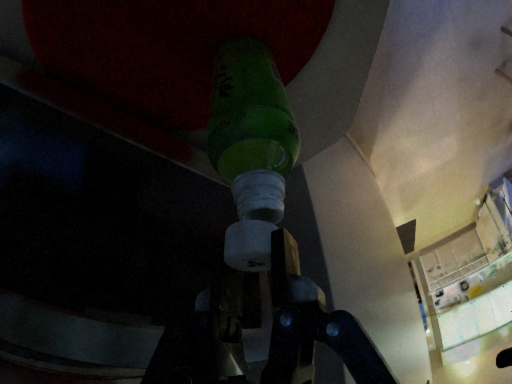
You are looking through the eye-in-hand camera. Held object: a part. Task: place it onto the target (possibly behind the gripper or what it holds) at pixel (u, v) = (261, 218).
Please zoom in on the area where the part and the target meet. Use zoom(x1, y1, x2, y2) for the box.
zoom(220, 180, 320, 280)
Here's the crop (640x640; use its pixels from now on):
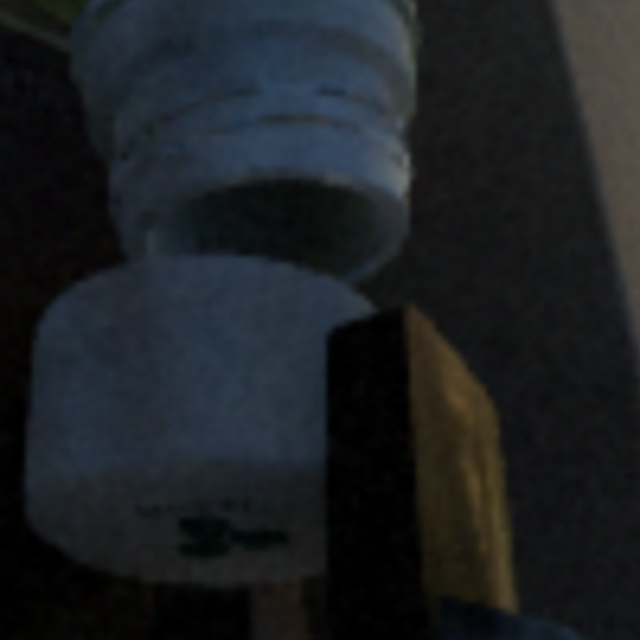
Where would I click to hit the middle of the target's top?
(267, 244)
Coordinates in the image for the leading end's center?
(213, 339)
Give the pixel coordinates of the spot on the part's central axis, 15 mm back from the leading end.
(210, 503)
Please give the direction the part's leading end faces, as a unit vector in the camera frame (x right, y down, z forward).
[0.01, -0.78, 0.62]
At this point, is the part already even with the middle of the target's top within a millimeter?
no
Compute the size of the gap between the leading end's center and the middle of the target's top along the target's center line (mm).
7.5 mm
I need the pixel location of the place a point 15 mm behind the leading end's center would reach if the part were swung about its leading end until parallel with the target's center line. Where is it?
(228, 506)
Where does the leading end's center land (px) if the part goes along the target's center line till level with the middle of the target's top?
(206, 261)
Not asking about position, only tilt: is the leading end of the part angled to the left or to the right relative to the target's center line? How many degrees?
right, 5°
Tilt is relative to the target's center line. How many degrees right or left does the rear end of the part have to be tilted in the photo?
5° right.
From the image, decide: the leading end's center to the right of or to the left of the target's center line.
left
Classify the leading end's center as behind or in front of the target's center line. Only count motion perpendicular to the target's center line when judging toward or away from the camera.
behind
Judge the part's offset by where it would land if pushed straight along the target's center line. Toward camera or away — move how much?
2.1 mm toward the camera.
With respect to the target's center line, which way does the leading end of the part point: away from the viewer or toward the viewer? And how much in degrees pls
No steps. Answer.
away, 4°
